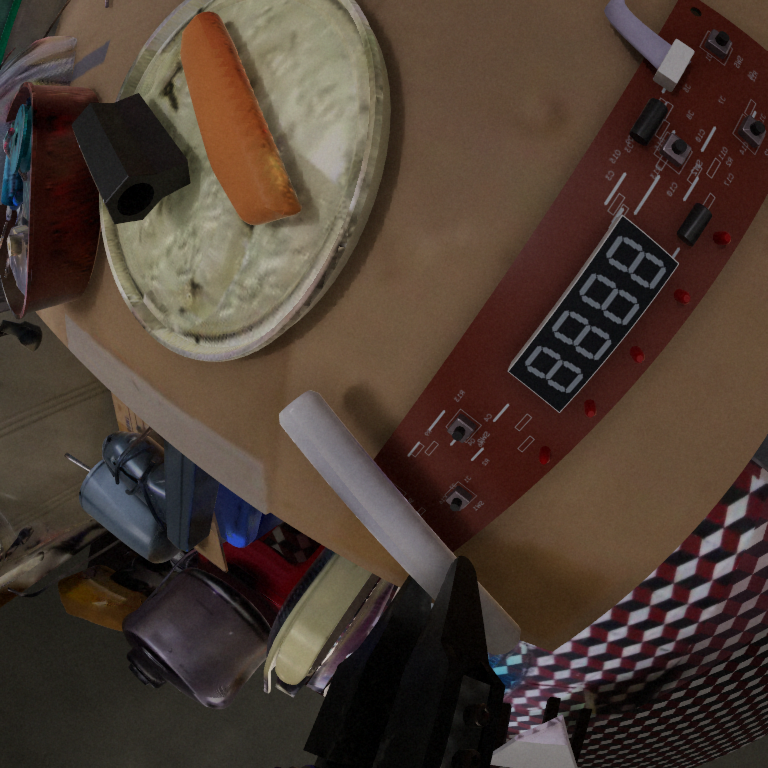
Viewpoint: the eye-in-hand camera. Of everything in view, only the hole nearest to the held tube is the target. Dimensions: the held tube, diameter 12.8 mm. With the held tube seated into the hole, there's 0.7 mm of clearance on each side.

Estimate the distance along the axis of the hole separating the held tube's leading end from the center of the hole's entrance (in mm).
92 mm
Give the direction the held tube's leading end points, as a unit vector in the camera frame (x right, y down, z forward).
[-0.62, -0.78, -0.01]
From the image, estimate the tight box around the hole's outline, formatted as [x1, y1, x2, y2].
[117, 182, 153, 215]
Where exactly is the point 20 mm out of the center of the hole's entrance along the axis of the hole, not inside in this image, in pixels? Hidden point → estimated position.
(156, 235)
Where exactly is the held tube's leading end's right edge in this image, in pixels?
(313, 387)
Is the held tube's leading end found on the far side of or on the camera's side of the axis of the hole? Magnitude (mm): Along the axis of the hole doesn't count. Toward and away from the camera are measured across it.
camera's side, 5 mm
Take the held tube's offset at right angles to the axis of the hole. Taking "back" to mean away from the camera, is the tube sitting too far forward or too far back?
too far forward
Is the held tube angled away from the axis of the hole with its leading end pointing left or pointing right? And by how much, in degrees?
left, 1°
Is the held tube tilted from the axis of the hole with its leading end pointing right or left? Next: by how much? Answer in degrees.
left, 1°
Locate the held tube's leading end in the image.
(294, 402)
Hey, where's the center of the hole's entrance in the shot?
(135, 199)
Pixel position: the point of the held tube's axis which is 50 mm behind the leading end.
(413, 544)
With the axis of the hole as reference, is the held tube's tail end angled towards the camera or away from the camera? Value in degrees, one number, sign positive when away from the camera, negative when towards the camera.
1
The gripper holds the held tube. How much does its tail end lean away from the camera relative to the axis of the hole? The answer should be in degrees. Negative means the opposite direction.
1
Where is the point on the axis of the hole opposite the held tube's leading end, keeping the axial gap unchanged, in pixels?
(278, 416)
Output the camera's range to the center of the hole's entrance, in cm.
14.4 cm
